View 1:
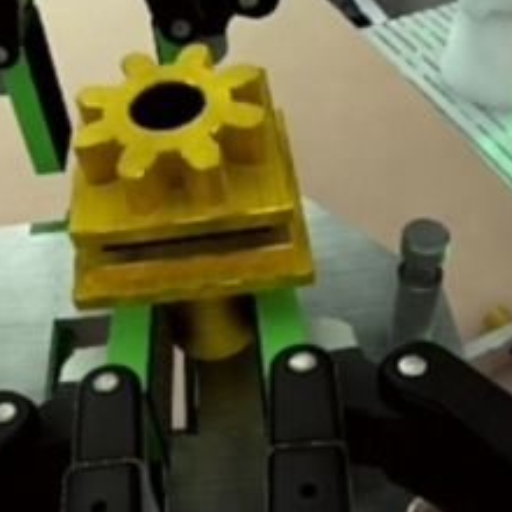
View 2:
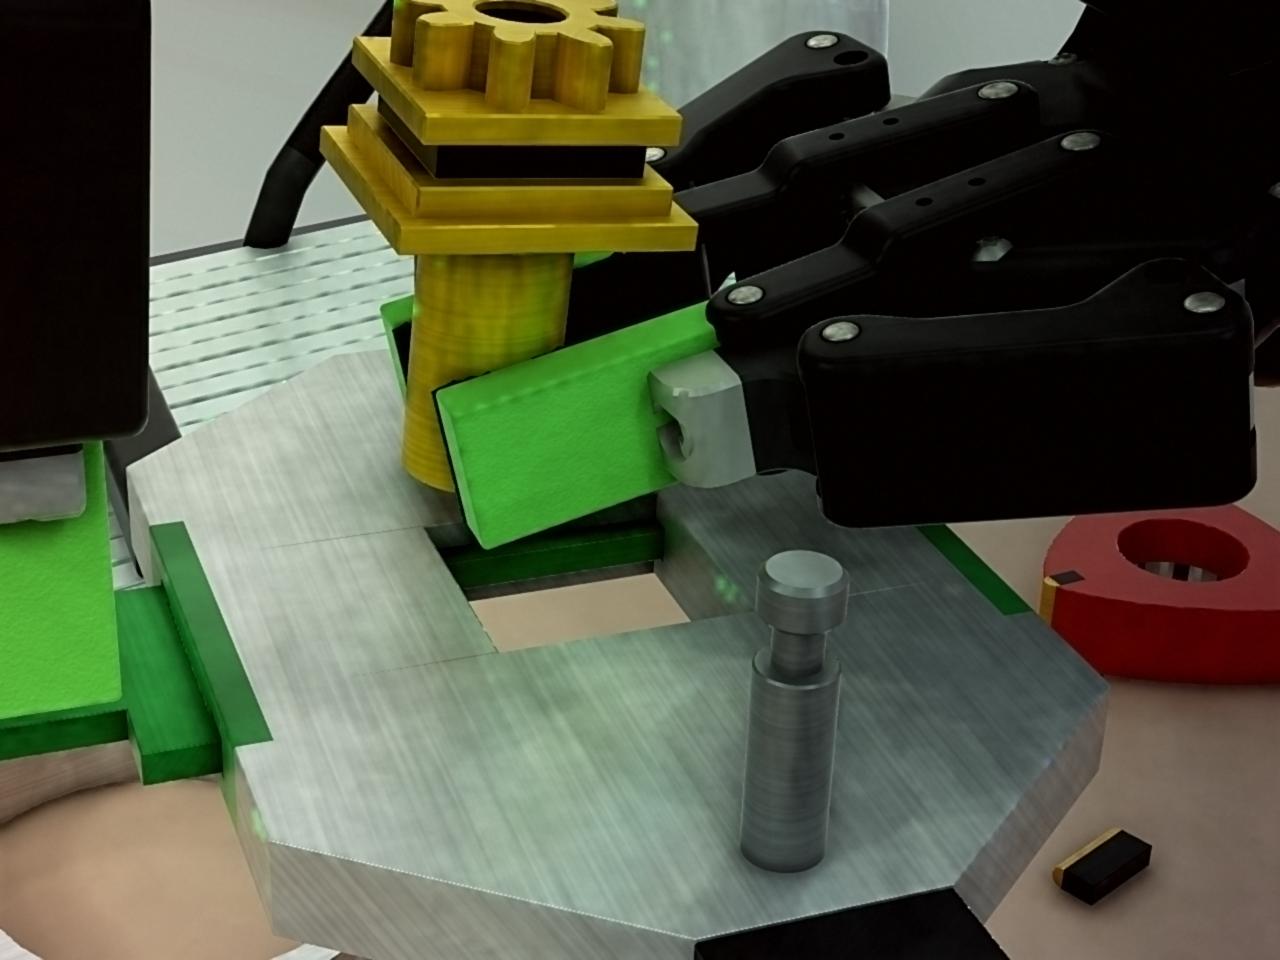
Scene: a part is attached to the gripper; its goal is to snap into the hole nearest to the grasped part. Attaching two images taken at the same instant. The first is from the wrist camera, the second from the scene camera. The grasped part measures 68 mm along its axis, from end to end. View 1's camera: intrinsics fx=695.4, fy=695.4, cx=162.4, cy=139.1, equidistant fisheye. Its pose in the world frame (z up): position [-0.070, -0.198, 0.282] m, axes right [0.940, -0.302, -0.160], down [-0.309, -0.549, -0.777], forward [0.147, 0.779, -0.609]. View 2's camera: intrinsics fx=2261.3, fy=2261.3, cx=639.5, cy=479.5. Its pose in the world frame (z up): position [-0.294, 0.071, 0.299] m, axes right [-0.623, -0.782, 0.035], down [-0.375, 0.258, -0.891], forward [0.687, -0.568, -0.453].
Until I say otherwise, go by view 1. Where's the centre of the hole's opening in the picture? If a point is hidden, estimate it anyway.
(119, 373)
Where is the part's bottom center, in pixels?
(212, 319)
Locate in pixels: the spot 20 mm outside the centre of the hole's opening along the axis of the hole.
(101, 325)
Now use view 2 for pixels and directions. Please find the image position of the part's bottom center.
(475, 464)
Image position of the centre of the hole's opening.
(583, 567)
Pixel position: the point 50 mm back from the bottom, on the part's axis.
(508, 138)
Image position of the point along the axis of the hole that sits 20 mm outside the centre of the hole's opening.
(587, 440)
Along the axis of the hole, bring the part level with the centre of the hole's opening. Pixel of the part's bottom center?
(475, 502)
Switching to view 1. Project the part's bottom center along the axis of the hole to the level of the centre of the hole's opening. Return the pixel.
(215, 335)
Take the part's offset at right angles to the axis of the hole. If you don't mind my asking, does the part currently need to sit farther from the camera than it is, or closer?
closer
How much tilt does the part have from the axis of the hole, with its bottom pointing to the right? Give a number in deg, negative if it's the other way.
1
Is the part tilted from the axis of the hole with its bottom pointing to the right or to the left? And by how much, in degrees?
Right, 1°
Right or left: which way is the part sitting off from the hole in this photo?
right
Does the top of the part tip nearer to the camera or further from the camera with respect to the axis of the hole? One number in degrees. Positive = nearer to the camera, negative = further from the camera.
5
